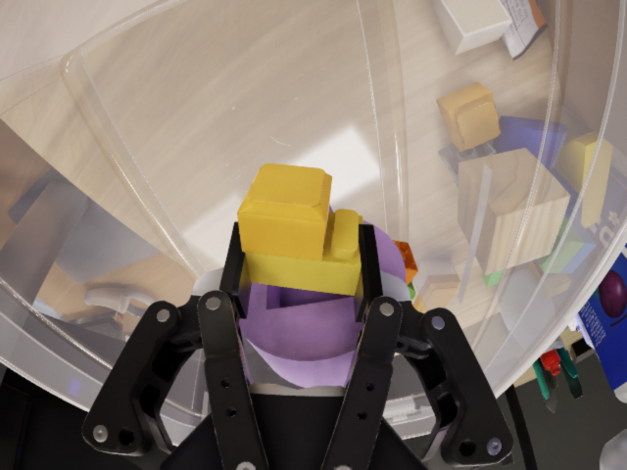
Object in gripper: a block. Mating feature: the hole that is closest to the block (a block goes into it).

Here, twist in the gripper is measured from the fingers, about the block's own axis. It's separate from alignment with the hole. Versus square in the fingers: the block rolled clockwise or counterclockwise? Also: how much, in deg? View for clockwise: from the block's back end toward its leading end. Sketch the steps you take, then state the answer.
Across its leading end, its midline runs from [255, 256] to [356, 269]
Square in the fingers, that would run from [254, 260] to [356, 265]
So it's rolled about 6° clockwise
Answer: Clockwise, 6°
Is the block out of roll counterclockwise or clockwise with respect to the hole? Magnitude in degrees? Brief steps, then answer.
Across its leading end, its midline runs from [255, 256] to [356, 269]
Matched to the hole, that would run from [253, 262] to [355, 262]
So it's rolled about 10° clockwise
Answer: Clockwise, 10°
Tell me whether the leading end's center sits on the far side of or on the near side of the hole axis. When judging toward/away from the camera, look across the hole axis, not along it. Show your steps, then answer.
Leading end at [305, 263], hole at [313, 275]
Gap along the axis ≈ 18.5 mm
Pushed straight in, it lands at [313, 285]
Its miss has a component of 9.9 px to the near side
Scale that way ≈ 1.53 px/mm
Offset = 9.9 / 1.53 = 6.5 mm
Answer: Near side
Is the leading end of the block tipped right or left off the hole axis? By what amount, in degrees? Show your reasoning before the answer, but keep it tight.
Leading end at [305, 263]
30 mm back along its center line: [308, 211]
If it were straight, that would be at [289, 215]
The difference has a component of 19.3 px right
At about 2.51 px/mm, that's 19.3 / 2.51 = 7.7 mm
Its back end leans asin(7.7 / 30) = 15° that way, so its leading end points left
Answer: Left, 15°
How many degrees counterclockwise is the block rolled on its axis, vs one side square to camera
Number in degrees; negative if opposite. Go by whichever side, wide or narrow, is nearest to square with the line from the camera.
-5
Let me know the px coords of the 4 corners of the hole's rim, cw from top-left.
[268, 258], [356, 242], [366, 294], [266, 309]
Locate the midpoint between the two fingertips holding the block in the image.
[303, 232]
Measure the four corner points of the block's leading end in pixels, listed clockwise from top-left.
[262, 234], [356, 245], [355, 296], [246, 281]
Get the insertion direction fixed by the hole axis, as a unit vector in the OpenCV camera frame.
[0.19, 0.69, 0.70]
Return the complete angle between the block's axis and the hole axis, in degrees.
15°
